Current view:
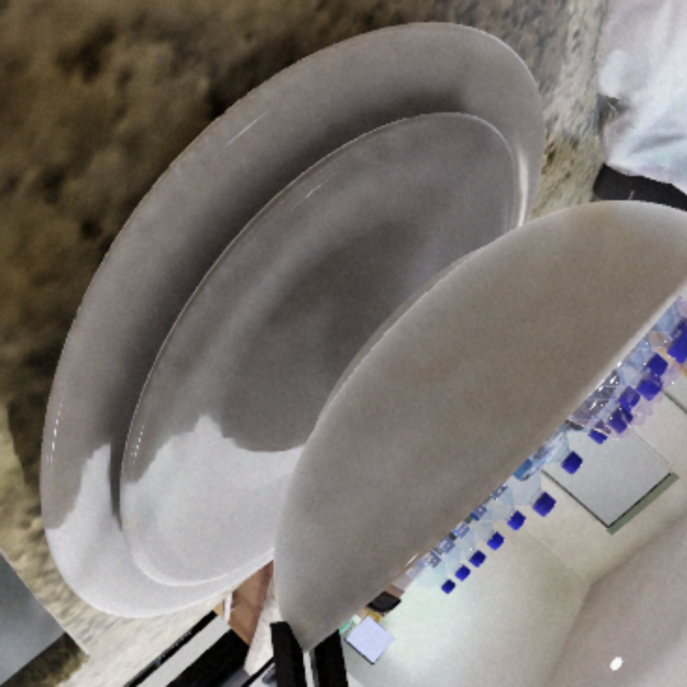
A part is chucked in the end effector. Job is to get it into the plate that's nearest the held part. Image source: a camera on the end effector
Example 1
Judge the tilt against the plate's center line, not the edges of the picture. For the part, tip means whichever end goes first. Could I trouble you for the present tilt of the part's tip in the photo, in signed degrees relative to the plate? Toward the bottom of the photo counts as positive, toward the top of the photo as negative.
-7°

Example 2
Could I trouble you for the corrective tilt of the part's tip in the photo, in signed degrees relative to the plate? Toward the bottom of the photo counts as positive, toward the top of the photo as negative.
+7°

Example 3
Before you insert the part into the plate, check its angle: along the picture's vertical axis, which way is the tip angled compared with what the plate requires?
Up

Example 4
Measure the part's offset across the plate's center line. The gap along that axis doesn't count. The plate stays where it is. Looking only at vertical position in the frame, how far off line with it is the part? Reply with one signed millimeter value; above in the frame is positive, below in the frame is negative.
+23 mm

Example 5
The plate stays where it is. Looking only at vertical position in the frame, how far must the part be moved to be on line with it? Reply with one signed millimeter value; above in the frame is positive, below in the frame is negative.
-23 mm
